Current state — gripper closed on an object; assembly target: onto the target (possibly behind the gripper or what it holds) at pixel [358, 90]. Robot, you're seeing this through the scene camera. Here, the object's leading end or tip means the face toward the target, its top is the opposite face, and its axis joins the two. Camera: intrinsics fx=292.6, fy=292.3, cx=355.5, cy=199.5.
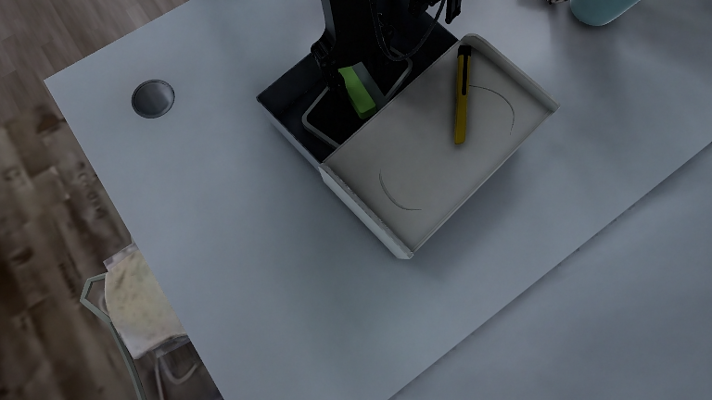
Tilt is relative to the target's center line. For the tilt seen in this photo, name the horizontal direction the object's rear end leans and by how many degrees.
Left, 3.2°

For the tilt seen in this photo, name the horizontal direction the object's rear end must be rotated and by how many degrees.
Right, 3.2°

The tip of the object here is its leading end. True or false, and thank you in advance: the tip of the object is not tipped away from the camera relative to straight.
True

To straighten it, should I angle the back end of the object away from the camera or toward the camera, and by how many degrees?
Toward the camera, 4.3 degrees
